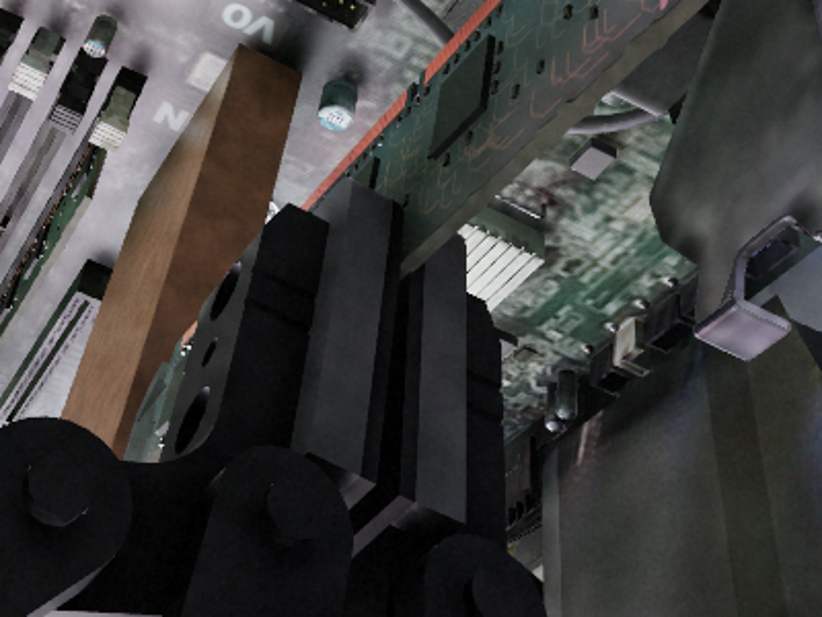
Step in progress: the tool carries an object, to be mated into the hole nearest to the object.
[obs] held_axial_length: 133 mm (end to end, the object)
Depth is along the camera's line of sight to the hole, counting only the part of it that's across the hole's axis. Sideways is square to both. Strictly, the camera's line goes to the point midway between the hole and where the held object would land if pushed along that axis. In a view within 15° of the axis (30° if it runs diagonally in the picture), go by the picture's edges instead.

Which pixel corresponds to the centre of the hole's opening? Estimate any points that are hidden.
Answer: (139, 466)
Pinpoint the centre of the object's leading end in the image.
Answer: (153, 431)
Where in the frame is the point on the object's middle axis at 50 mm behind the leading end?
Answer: (310, 271)
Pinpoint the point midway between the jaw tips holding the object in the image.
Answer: (354, 298)
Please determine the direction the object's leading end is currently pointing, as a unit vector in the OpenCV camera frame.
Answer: [-0.46, 0.59, 0.66]
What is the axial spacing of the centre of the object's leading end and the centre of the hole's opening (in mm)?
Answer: 12.8 mm
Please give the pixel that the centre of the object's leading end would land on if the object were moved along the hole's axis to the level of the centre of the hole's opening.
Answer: (123, 467)
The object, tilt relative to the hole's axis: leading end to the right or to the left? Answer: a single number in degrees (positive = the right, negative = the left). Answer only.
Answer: -2
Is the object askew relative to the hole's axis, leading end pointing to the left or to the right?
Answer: left
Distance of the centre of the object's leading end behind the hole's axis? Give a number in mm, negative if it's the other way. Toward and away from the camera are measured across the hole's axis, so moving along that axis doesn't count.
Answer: -1.9
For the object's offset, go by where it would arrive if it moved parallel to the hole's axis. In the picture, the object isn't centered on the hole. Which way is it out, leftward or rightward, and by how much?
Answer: Leftward, 1.8 mm
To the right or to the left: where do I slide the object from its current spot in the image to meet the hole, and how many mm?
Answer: To the right, 1.8 mm
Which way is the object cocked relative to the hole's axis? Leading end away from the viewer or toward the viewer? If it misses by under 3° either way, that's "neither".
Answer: neither
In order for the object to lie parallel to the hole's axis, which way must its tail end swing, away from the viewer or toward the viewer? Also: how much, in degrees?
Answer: away, 1°
